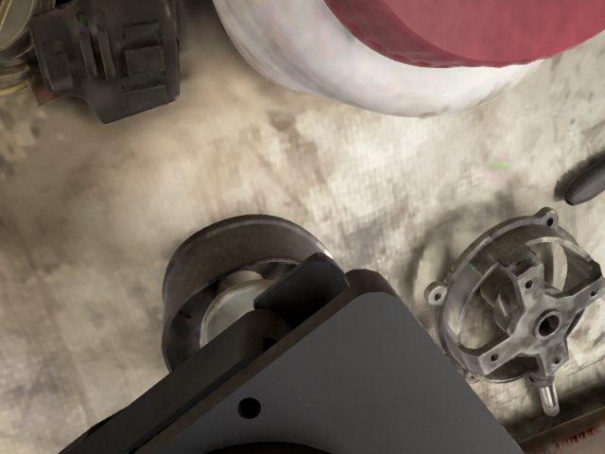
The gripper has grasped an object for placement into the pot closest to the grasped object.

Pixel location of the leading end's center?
[259, 332]

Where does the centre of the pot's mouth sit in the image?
[260, 346]

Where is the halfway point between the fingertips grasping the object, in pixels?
[265, 338]

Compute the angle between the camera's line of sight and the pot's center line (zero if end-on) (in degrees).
33.5

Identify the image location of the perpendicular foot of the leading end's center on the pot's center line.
[263, 353]

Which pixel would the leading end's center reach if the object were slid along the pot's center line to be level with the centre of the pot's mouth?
[257, 326]

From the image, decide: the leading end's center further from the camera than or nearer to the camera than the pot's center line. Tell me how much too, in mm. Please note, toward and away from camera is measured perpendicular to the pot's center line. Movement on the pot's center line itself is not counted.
9 mm nearer

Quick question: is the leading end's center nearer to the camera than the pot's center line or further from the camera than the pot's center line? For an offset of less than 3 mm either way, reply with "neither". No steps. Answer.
Nearer

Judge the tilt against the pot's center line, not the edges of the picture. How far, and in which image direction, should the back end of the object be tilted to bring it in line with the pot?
8.7° to the right

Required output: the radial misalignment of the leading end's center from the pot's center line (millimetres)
9

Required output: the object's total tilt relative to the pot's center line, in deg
9.1
